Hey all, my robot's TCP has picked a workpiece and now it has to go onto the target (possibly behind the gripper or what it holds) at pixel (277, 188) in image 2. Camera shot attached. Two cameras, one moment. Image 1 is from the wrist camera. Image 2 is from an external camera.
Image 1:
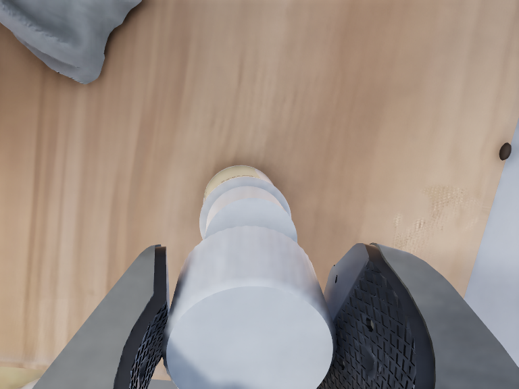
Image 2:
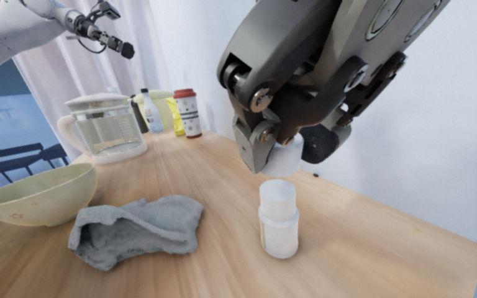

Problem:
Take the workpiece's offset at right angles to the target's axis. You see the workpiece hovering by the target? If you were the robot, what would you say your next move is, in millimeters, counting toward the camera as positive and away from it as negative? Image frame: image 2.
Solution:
-4.3 mm
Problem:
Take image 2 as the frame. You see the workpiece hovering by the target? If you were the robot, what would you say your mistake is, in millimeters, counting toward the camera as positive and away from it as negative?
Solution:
+4.3 mm
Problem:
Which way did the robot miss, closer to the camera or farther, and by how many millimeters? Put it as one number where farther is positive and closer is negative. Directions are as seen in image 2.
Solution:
-4.3 mm
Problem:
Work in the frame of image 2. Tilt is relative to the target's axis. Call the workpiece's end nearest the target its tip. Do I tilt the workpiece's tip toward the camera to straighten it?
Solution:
Yes.
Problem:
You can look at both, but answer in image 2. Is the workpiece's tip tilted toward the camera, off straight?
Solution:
No.
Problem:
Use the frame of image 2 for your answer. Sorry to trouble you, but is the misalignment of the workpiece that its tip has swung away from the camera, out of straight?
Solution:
Yes
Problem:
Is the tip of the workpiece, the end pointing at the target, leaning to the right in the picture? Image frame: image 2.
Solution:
No
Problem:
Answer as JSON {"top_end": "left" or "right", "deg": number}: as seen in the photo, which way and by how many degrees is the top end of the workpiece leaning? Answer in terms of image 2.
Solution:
{"top_end": "right", "deg": 5}
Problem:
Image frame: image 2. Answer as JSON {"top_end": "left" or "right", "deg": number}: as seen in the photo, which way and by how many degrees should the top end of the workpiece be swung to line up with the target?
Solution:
{"top_end": "left", "deg": 5}
